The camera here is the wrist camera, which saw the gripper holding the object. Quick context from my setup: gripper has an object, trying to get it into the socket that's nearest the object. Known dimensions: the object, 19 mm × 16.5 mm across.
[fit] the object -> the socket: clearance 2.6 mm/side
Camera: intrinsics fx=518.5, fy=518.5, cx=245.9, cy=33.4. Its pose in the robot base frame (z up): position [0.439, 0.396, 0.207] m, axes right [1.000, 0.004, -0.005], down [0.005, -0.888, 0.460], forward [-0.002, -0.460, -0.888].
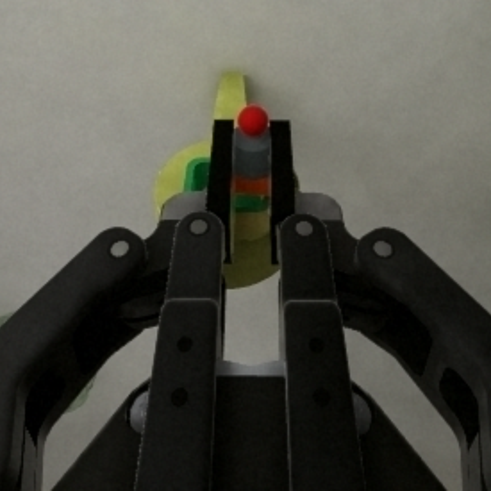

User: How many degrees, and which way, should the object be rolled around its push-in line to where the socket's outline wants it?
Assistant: 7° counterclockwise.
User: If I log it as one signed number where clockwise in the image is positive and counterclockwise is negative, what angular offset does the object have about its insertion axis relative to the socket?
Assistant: 7°
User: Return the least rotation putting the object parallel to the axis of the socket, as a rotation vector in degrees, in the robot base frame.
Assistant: [-4, 0, -1]
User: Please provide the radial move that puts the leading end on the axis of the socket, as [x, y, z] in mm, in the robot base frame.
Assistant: [-8.9, 0.0, -0.6]
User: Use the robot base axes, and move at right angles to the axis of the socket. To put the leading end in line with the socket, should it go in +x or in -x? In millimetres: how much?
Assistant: -x, 8.9 mm
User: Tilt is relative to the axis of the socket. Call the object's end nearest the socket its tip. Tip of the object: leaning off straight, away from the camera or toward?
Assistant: Away
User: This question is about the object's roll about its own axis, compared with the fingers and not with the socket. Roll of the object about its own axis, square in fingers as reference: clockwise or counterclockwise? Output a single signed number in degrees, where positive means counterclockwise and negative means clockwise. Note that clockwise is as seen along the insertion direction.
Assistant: -6
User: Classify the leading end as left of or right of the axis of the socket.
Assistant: Right
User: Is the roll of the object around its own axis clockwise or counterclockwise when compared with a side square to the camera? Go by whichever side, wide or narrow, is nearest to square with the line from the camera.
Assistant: Clockwise
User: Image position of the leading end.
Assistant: (253, 179)
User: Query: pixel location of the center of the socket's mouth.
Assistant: (227, 183)
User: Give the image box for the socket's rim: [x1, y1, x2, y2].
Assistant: [188, 161, 263, 207]
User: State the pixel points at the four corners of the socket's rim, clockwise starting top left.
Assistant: (194, 161), (261, 162), (263, 207), (188, 207)
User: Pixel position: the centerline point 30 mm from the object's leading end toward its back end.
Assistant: (252, 110)
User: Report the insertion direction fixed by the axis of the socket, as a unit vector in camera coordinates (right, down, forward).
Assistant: [0.00, 0.89, 0.46]
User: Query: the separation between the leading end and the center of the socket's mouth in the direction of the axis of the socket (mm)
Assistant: 2.2 mm
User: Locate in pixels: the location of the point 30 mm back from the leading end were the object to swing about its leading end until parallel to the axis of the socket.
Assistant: (254, 106)
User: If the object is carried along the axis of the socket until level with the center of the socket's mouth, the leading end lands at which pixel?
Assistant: (253, 184)
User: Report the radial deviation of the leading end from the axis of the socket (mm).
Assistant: 9.0 mm
